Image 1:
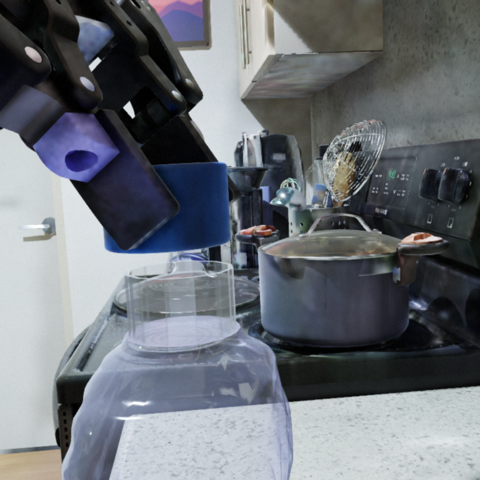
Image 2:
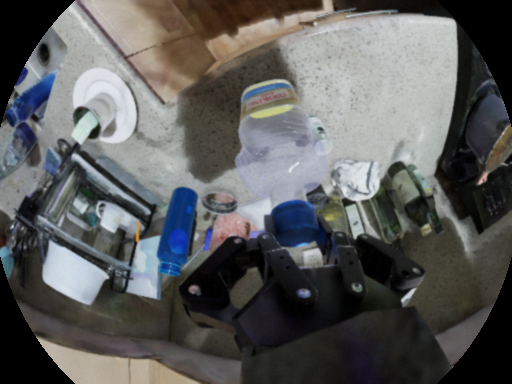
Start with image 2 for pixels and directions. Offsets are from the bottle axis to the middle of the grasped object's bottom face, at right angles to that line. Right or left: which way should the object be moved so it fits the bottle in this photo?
left
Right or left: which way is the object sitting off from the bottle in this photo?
right
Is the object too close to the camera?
Yes.
